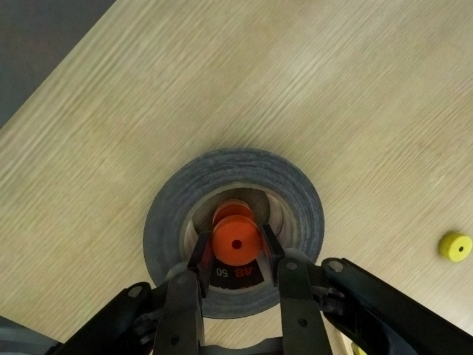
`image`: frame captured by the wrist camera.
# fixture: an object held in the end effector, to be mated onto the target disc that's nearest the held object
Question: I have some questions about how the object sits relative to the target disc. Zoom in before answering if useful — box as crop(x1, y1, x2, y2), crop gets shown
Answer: crop(180, 170, 280, 270)
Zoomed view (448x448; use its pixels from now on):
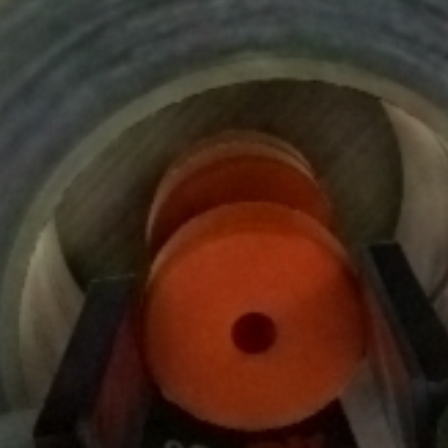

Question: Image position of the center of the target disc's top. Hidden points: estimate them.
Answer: (245, 249)

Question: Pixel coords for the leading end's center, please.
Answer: (252, 298)

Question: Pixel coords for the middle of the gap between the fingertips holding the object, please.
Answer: (252, 301)

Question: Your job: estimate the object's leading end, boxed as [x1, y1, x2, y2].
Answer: [146, 198, 357, 392]

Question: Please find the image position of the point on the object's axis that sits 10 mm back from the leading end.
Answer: (253, 332)

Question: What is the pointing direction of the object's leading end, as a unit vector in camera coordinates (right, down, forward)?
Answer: [-0.02, -0.19, 0.98]

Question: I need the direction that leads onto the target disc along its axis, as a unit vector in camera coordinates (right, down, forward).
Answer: [-0.16, -0.18, 0.97]

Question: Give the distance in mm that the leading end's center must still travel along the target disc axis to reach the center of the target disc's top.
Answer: 11.9 mm

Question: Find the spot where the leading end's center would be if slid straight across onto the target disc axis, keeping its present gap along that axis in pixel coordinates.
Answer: (255, 281)

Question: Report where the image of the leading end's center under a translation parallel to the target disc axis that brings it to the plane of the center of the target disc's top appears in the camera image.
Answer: (242, 265)

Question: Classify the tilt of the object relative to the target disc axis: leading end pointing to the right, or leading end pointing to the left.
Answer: Right

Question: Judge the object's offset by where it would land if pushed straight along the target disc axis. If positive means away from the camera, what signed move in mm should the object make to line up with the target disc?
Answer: -2.9 mm

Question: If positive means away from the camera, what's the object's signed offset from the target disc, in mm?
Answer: +2.9 mm

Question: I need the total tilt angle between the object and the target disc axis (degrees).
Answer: 8°
